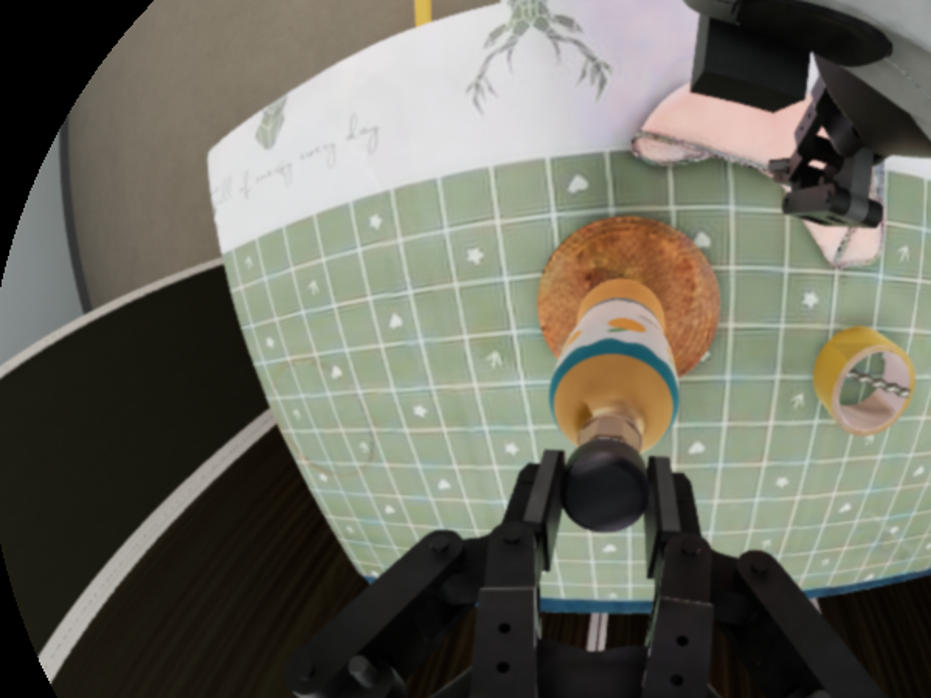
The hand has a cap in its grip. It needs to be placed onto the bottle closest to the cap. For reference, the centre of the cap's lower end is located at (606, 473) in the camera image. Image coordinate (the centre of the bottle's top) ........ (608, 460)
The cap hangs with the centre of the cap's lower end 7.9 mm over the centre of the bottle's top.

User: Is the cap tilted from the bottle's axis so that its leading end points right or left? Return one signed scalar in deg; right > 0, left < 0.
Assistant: 0
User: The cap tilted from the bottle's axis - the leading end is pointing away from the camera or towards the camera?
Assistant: Away
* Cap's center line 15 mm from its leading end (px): (604, 494)
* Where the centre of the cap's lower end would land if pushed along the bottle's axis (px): (607, 461)
